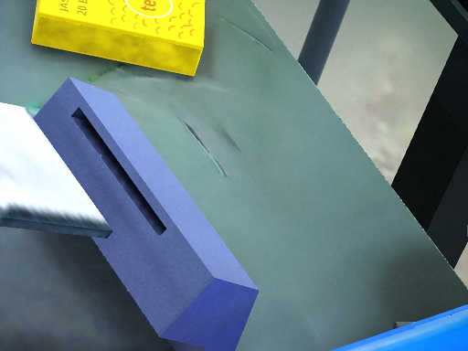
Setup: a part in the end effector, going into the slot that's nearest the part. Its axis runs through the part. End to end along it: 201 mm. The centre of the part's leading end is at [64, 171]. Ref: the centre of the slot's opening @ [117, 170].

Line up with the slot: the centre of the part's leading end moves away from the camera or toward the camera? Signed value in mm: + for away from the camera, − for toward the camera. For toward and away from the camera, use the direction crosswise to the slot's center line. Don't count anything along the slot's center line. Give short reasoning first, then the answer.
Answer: Leading end at [64, 171], slot at [117, 170]
Gap along the axis ≈ 19.6 mm
Pushed straight in, it lands at [92, 181]
Its miss has a component of 20.1 px away from the camera
Scale that way ≈ 1.75 px/mm
Offset = 20.1 / 1.75 = 11.5 mm
So: -11.5

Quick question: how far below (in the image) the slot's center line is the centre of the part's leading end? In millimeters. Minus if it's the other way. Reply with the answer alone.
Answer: 7.7

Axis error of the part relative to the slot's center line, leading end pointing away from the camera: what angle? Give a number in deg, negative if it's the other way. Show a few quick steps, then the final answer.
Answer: If it were straight, the part would be seen about 41° from end-on
It's seen about 44° from end-on
Its rear end leans 44 - 41 = 3° away from the camera, so its leading end points toward the camera
So: -3

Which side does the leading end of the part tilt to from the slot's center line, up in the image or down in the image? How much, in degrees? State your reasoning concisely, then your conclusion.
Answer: Leading end at [64, 171]
30 mm back along its center line: [15, 164]
If it were straight, that would be at [19, 157]
The difference has a component of 8.2 px down in the image
At about 2.4 px/mm, that's 8.2 / 2.4 = 3.4 mm
Its rear end leans asin(3.4 / 30) = 7° that way, so its leading end points up in the image
So: Up, 7 degrees
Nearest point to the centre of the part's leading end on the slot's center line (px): [89, 161]
